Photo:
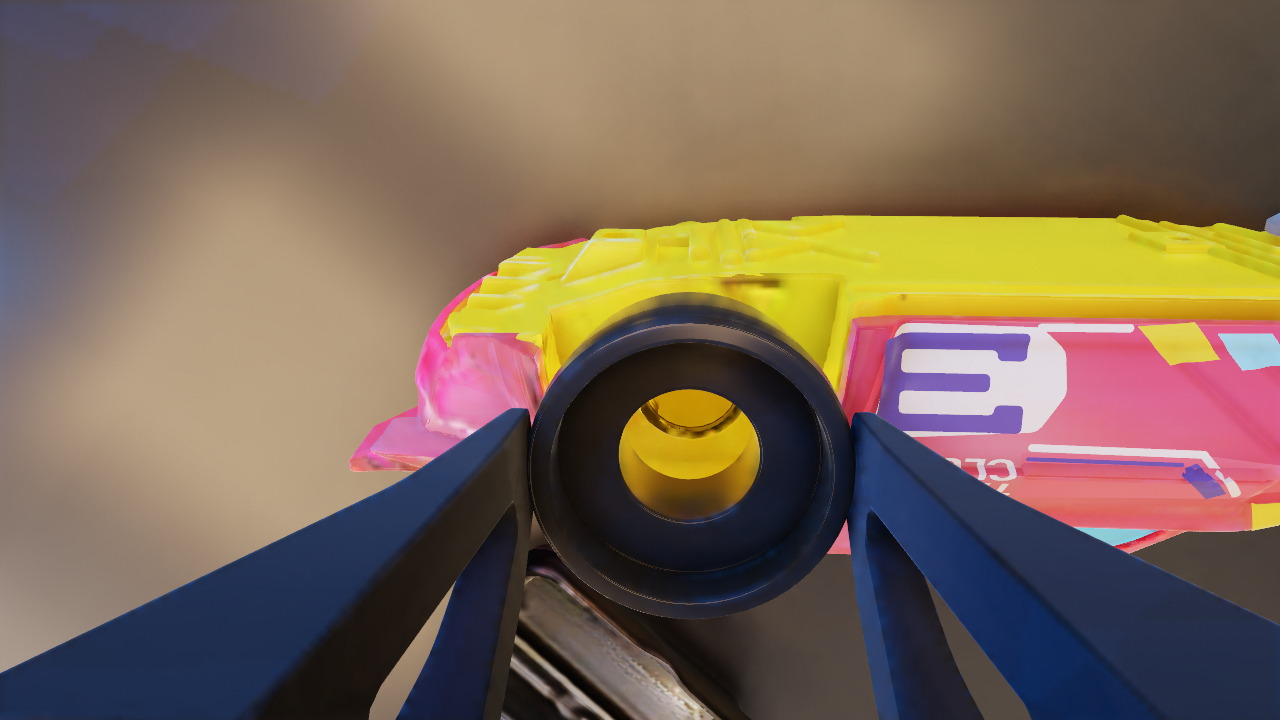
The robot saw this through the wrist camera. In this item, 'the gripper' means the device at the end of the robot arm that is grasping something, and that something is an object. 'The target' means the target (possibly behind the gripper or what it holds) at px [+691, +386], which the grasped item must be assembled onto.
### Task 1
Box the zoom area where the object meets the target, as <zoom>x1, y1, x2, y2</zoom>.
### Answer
<zoom>440, 160, 860, 580</zoom>
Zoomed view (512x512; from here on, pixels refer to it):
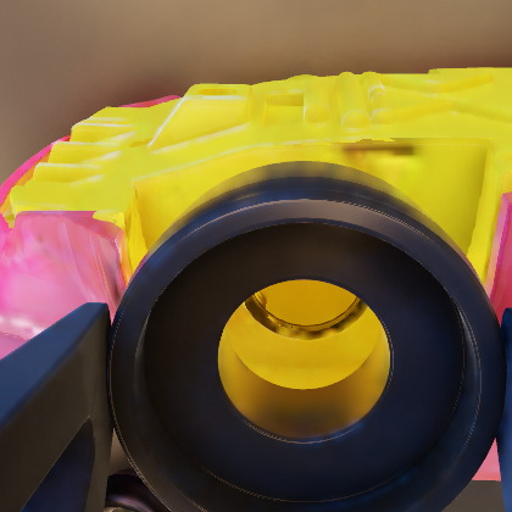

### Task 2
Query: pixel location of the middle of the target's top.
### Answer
[306, 275]

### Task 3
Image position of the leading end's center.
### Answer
[302, 317]

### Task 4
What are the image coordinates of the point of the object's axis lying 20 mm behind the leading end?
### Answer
[303, 378]

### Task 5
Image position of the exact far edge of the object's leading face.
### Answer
[303, 461]

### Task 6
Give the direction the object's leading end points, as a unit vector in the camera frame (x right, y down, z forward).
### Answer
[0.05, -0.29, 0.95]

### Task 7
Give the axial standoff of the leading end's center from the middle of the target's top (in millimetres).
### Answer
4 mm

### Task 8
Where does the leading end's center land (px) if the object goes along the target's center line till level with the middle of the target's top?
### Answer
[302, 307]

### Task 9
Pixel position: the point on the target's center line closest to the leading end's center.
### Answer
[306, 285]

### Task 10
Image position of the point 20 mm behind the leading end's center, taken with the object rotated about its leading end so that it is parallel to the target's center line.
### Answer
[302, 384]

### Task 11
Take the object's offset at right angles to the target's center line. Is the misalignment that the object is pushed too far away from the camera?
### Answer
Yes

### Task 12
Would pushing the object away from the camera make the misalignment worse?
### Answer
Yes

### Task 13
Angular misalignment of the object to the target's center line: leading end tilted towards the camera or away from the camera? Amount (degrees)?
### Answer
Away, 2°

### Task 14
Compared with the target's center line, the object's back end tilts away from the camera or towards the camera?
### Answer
Towards

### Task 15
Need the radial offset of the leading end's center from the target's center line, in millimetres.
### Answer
5 mm
